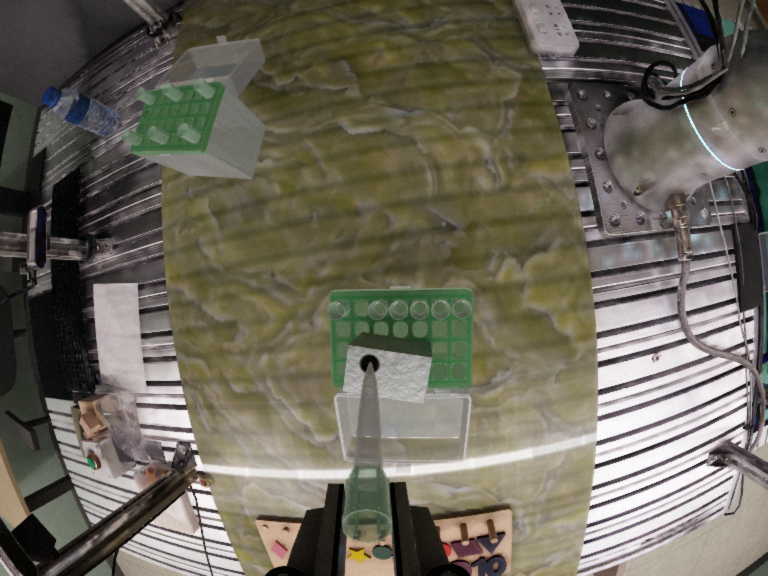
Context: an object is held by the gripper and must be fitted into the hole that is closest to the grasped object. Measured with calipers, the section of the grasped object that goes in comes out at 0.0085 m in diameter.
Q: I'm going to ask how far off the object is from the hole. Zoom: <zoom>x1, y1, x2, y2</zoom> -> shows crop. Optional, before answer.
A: <zoom>320, 310, 420, 410</zoom>
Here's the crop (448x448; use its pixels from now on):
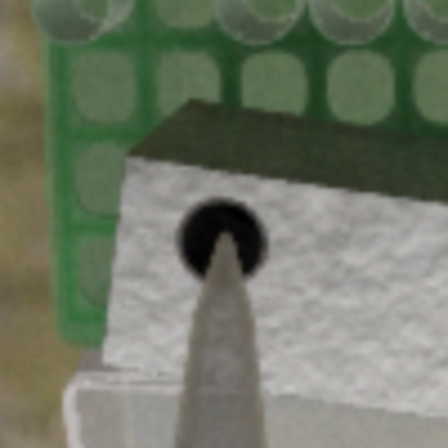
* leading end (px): [225, 237]
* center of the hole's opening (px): [221, 242]
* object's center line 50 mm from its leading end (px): [222, 368]
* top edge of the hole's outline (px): [221, 202]
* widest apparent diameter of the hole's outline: 83 px
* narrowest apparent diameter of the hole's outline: 78 px
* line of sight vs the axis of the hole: 16°
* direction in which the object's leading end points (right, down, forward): [-0.03, -0.11, 0.99]
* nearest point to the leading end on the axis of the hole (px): [219, 246]
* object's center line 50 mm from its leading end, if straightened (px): [163, 332]
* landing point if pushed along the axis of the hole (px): [227, 233]
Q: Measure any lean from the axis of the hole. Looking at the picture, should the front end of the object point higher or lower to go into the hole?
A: lower
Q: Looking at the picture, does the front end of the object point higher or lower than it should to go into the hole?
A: higher
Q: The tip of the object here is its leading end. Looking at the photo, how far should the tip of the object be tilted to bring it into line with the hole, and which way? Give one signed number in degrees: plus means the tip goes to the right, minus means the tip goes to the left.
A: 8°
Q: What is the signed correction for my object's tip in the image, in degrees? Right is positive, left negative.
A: 8°
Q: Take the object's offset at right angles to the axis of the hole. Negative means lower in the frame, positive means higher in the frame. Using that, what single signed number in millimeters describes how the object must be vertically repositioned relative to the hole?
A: -1.5 mm
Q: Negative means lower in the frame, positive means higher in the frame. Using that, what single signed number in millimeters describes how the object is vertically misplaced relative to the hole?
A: +1.5 mm
